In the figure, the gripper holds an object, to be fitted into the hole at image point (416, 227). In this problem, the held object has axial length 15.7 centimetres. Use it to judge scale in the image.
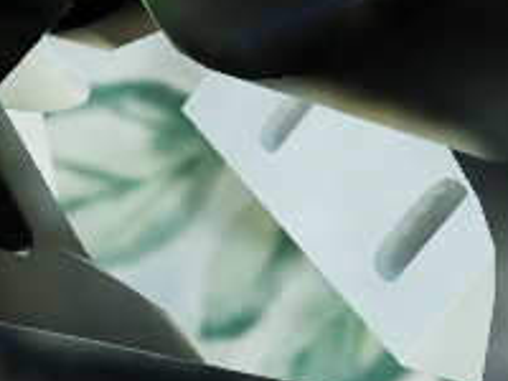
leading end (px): (86, 97)
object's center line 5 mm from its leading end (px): (45, 83)
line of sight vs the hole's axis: 34°
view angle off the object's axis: 64°
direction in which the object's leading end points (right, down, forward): [0.88, 0.32, 0.35]
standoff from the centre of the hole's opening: 48.4 mm
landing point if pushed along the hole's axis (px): (356, 206)
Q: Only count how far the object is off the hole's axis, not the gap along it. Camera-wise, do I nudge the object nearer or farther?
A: nearer
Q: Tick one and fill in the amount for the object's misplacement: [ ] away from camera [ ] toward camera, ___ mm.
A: Away from camera, 9.2 mm
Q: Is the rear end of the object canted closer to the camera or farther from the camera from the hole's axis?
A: farther
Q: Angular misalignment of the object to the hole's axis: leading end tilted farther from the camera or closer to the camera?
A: closer
